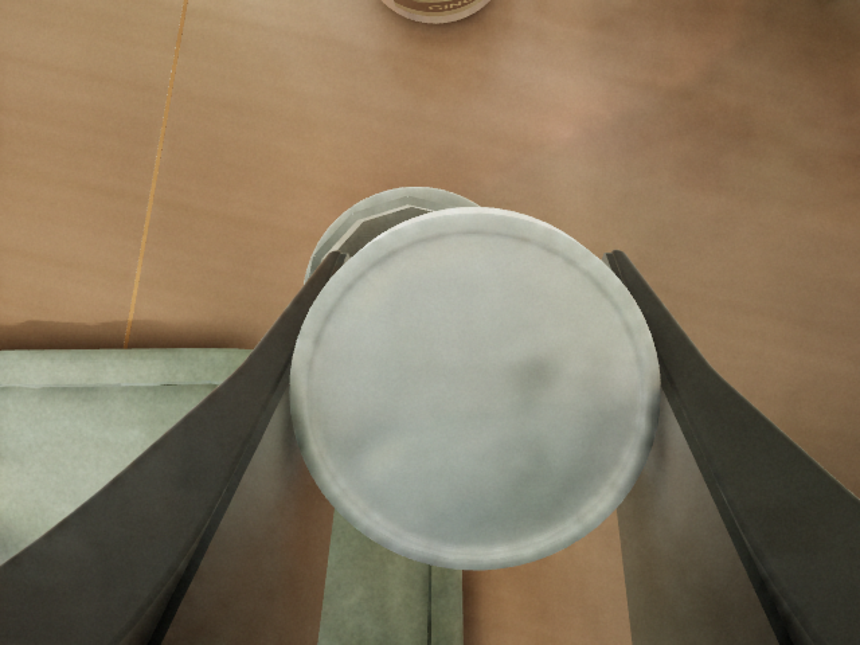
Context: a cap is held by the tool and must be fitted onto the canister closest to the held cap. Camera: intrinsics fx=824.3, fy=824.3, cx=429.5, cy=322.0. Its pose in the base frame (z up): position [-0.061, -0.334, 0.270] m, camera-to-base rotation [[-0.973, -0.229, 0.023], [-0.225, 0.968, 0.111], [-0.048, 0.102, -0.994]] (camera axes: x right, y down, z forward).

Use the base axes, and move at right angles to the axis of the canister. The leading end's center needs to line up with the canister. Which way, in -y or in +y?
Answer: -y
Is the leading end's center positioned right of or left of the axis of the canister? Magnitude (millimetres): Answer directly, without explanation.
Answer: 10 mm right
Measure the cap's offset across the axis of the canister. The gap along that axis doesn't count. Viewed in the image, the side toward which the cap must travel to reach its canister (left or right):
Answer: Left
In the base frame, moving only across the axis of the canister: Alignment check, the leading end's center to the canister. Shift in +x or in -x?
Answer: +x
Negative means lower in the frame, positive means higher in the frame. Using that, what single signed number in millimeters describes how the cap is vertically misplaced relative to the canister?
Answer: -6 mm
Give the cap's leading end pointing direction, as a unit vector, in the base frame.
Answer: [0.02, -0.09, -1.00]
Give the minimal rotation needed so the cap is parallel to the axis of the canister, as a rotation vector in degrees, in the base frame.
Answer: [5, 1, 0]
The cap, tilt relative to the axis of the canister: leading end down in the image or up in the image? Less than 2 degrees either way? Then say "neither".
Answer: up
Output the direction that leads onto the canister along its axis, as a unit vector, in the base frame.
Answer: [0.00, 0.00, -1.00]
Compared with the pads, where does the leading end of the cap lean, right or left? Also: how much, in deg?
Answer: 1 degree left
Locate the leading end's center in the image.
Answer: x=472, y=373
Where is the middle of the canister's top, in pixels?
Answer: x=411, y=307
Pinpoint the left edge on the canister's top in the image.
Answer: x=302, y=307
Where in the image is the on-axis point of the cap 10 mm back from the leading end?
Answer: x=472, y=395
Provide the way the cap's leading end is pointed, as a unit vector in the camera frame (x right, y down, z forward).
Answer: [0.05, -0.19, 0.98]
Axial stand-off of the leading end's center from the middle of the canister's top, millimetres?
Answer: Hard to tell from nearly end-on: roughly 20 to 35 mm. A side view would help.
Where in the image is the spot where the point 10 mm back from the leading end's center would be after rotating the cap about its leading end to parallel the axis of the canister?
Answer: x=472, y=387
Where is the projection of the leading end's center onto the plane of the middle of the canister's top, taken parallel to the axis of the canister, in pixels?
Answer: x=472, y=342
